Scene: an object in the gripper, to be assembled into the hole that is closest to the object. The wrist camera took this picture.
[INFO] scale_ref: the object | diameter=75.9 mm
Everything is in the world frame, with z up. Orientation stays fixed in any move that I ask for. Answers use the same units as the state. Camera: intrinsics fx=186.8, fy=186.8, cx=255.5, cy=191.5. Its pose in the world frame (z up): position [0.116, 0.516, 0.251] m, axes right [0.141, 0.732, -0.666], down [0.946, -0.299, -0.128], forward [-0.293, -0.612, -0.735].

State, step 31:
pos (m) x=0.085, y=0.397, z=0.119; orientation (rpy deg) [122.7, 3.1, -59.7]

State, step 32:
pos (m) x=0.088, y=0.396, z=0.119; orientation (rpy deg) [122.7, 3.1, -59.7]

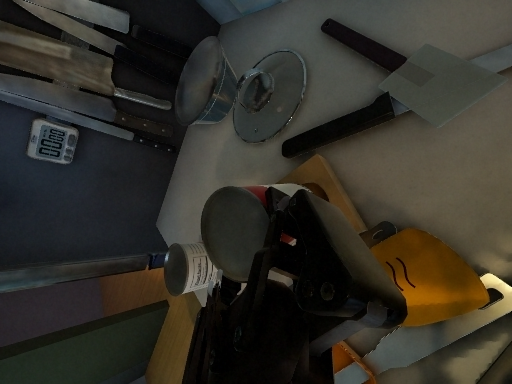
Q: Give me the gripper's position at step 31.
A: x=0.085, y=0.397, z=0.119

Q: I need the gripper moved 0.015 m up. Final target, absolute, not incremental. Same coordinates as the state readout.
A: x=0.088, y=0.396, z=0.134
